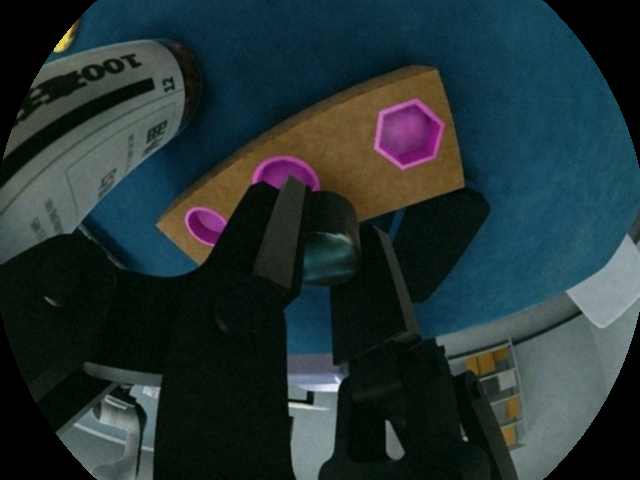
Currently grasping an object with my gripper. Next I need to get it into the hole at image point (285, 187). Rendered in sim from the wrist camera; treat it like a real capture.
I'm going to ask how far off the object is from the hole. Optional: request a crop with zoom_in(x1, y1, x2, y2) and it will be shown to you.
zoom_in(210, 90, 450, 330)
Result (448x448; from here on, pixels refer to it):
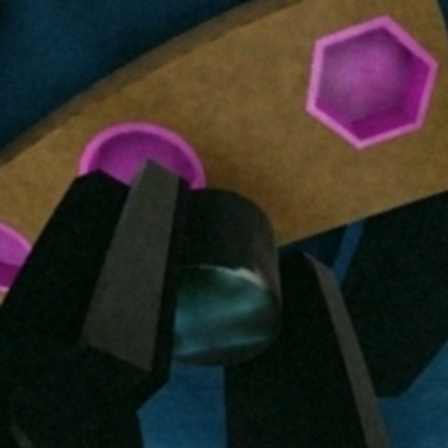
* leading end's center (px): (209, 243)
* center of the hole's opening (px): (140, 181)
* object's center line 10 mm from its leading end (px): (205, 285)
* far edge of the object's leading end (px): (194, 287)
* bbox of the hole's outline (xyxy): [87, 131, 196, 225]
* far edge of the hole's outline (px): (132, 223)
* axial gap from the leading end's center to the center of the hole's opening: 32 mm
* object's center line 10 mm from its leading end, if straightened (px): (205, 285)
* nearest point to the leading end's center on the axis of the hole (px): (108, 272)
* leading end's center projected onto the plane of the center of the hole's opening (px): (219, 153)
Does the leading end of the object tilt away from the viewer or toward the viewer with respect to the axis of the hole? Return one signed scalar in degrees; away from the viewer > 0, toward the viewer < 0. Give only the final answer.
1
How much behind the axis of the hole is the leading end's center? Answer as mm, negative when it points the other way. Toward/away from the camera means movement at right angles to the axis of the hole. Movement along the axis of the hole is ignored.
-13
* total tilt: 1 deg
